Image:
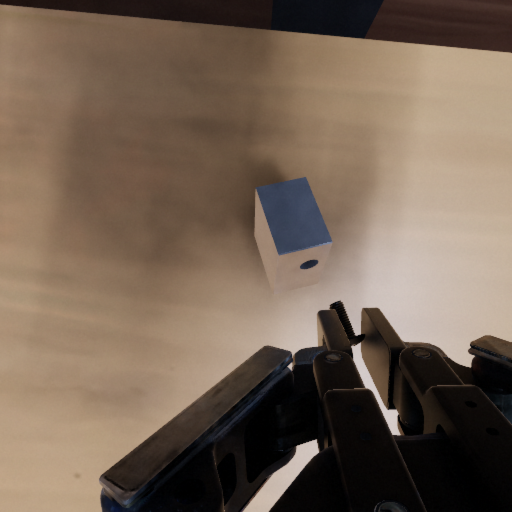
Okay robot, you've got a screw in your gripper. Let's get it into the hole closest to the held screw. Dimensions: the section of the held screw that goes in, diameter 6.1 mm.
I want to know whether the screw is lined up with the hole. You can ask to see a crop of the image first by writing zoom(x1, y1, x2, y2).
zoom(250, 230, 390, 370)
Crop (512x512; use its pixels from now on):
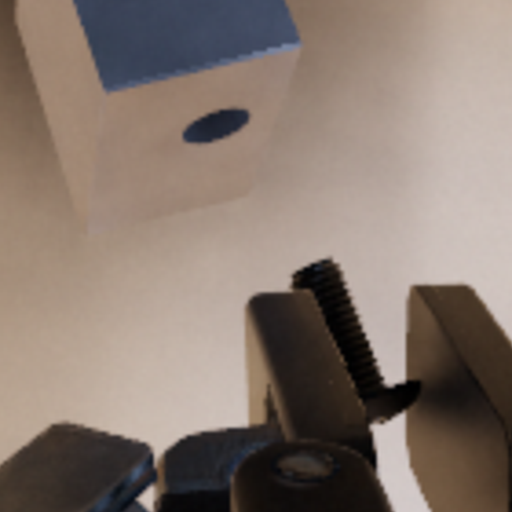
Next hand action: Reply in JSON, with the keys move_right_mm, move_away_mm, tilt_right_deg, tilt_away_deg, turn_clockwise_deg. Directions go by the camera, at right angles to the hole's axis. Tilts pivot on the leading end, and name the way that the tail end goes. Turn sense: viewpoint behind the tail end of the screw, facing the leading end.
{"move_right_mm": -4.5, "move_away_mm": 2.2, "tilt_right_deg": 0, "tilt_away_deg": -9, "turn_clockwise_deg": 0}
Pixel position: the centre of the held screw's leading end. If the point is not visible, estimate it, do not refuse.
[310, 265]
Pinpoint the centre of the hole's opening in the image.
[216, 126]
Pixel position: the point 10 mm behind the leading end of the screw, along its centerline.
[343, 351]
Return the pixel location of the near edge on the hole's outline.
[211, 112]
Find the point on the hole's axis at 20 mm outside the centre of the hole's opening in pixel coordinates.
[273, 278]
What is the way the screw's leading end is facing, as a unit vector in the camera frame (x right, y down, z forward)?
[-0.30, -0.90, 0.31]
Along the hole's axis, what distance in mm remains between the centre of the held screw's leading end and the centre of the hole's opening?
21 mm
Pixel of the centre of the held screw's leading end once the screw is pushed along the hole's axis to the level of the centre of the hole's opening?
[249, 106]
